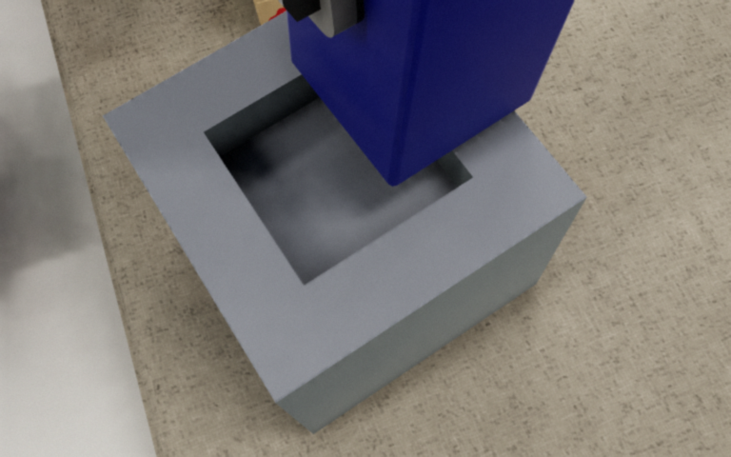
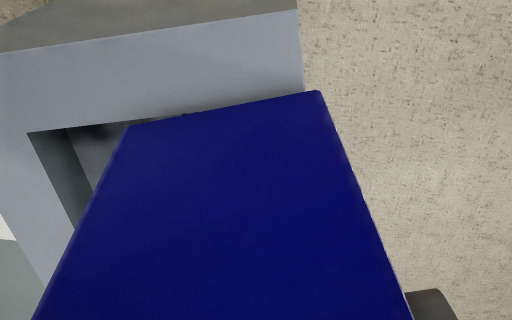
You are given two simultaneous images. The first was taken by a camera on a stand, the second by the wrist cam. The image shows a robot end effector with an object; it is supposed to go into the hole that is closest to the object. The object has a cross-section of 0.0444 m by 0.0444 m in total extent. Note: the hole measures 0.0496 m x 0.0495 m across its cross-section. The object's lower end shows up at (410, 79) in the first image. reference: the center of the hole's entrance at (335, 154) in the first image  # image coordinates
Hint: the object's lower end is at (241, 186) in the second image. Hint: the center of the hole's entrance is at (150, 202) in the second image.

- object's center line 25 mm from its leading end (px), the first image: (420, 17)
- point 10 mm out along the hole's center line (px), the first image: (332, 136)
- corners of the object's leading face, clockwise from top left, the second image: (123, 124), (321, 86), (339, 237), (180, 263)
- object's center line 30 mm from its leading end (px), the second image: (242, 281)
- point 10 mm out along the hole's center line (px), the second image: (139, 227)
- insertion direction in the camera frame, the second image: [0.05, -0.53, 0.84]
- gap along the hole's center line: 3.9 mm
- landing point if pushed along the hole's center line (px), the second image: (242, 177)
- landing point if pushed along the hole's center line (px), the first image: (410, 87)
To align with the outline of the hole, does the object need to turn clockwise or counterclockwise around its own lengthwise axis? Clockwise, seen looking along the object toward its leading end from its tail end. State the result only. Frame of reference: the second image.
clockwise
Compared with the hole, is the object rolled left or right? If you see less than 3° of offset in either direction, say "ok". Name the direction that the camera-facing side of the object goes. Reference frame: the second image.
ok
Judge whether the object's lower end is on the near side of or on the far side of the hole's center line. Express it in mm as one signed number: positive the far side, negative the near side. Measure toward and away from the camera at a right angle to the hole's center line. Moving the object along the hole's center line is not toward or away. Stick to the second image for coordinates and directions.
-16.2
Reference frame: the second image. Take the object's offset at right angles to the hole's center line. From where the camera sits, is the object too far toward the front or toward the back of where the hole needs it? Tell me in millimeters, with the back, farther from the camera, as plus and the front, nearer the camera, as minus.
-16.2 mm
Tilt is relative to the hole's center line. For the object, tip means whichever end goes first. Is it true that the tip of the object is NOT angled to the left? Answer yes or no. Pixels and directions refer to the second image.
no
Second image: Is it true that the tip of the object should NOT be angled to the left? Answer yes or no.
yes
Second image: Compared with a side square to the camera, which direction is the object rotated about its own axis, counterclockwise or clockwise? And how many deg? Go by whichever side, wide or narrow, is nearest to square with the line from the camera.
counterclockwise, 12°
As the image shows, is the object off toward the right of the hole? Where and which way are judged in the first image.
Yes
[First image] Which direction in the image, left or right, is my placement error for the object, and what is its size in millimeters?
Right, 20.3 mm
